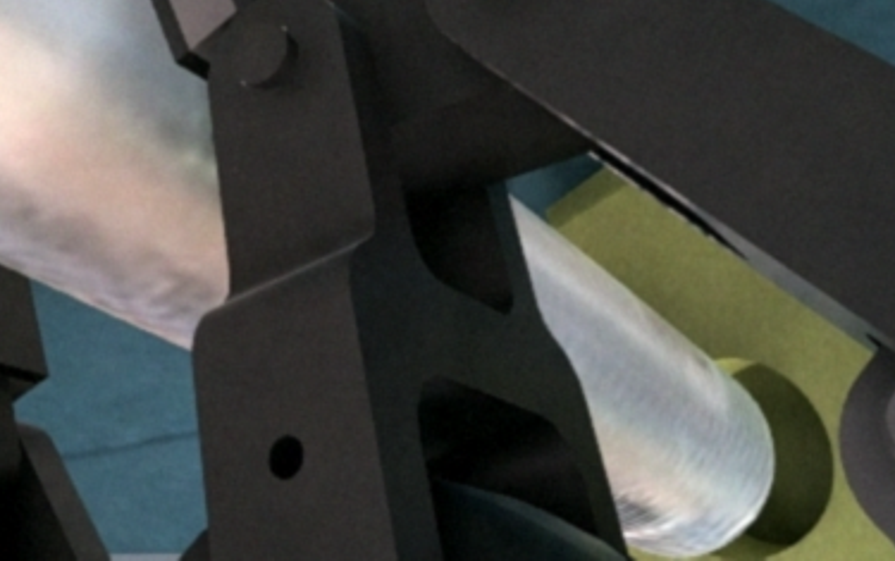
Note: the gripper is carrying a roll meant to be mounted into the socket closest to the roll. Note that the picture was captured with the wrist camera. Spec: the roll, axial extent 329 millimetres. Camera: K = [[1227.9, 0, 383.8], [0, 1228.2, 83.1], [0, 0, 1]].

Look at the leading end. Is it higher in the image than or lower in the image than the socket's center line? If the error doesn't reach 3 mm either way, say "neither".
neither

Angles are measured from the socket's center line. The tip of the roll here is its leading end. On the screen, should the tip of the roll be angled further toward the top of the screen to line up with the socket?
Yes

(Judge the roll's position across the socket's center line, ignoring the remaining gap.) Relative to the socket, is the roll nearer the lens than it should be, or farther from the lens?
Farther

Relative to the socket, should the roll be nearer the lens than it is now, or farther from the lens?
Nearer

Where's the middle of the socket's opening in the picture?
[733, 458]

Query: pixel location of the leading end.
[684, 461]

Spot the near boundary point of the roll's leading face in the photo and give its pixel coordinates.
[776, 450]

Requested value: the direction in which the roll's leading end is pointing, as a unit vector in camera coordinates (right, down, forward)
[0.57, 0.45, 0.69]

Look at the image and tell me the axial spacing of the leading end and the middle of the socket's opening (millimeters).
13.5

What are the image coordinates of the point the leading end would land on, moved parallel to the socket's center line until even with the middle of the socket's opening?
[711, 457]

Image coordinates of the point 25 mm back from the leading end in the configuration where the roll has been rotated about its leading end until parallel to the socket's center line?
[626, 468]

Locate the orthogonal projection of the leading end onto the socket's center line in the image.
[706, 462]
